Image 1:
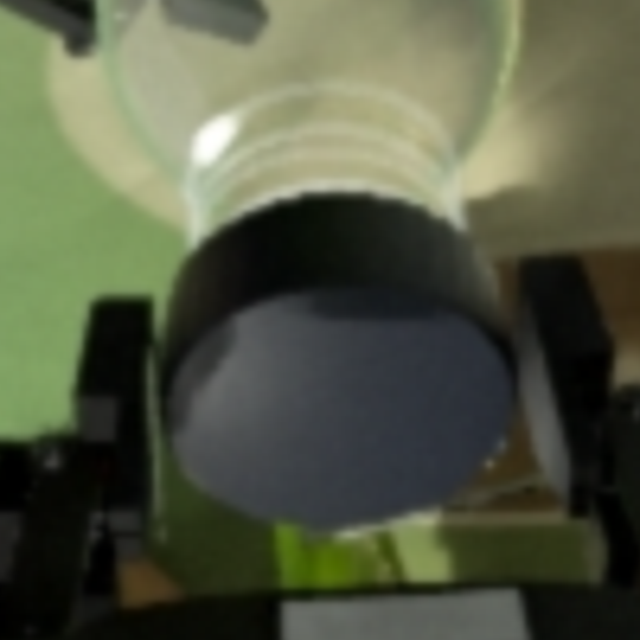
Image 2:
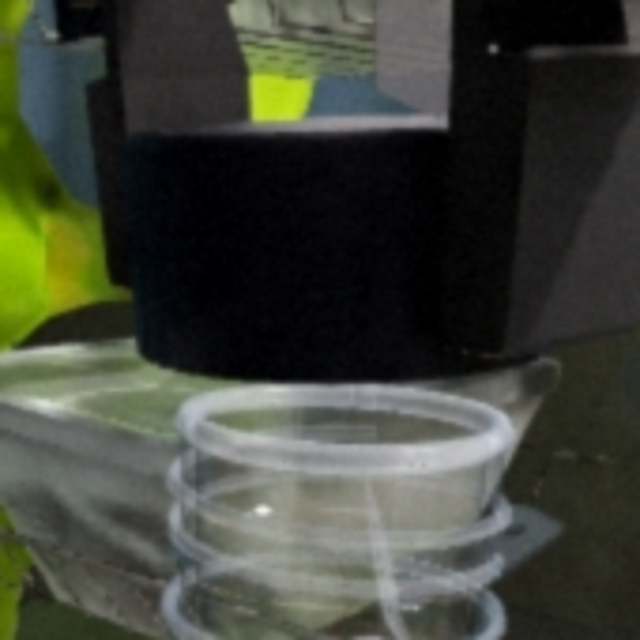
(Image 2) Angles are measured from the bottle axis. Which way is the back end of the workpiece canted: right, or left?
It's canted left.
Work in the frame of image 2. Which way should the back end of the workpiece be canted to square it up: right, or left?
It should be canted right.
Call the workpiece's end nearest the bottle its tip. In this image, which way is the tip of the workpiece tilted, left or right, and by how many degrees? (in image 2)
Right, 3 degrees
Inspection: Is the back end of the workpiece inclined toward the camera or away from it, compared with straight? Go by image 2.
The back end is inclined 3° toward the camera.
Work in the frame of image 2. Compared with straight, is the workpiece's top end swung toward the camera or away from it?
The top end is swung toward the camera.
